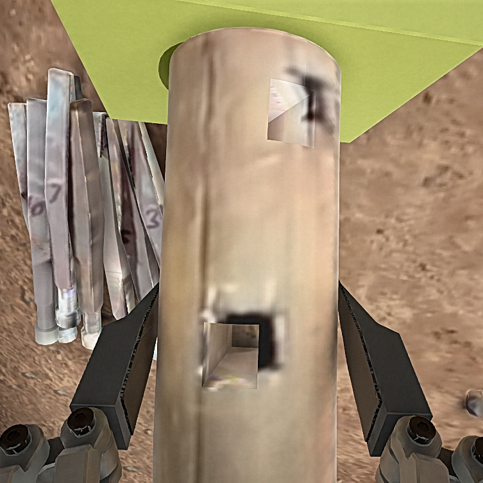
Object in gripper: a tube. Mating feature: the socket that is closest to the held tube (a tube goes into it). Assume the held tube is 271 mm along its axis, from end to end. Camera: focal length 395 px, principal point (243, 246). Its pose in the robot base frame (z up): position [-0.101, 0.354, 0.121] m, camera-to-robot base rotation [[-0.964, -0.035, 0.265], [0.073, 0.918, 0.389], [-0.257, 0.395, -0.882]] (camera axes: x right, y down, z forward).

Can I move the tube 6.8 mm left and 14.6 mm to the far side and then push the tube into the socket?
Yes. It's already straight, so go ahead.

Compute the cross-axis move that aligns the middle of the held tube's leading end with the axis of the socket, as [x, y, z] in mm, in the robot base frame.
[10.7, 5.4, -10.7]

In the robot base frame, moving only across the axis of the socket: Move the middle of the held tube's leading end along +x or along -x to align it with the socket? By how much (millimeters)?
+x, 10.7 mm

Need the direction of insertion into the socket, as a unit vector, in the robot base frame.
[0.00, -0.89, -0.45]

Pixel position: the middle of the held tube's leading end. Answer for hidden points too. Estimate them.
(252, 74)

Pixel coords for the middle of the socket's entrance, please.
(234, 84)

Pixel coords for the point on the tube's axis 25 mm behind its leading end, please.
(249, 140)

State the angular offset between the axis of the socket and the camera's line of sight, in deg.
65°

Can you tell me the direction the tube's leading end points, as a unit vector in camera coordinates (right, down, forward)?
[0.03, -1.00, 0.05]

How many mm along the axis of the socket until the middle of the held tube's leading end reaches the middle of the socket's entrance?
2.7 mm

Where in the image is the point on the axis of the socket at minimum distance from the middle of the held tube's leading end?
(234, 90)

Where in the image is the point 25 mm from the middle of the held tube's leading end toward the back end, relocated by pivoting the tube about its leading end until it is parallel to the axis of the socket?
(248, 139)

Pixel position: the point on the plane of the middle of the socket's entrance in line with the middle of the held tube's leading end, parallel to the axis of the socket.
(252, 67)
